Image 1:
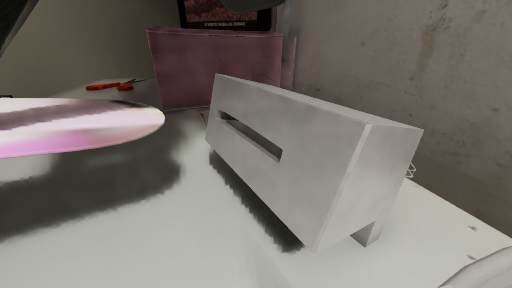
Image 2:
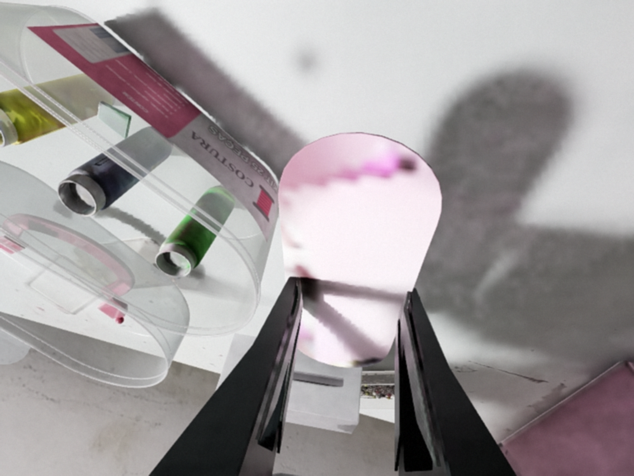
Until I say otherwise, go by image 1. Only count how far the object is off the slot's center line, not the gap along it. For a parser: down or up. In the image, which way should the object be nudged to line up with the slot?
down
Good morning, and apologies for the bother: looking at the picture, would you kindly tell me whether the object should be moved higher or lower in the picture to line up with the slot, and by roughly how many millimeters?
Lower, by 4.3 mm
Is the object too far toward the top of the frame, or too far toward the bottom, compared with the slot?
Too far toward the top
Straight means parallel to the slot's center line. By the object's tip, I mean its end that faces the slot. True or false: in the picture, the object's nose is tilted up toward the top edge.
True
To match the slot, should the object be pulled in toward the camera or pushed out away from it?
Pulled in
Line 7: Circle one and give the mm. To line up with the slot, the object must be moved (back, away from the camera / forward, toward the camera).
Forward, toward the camera, 18.5 mm
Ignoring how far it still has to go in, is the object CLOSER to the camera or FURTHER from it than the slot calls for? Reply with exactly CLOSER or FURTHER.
FURTHER
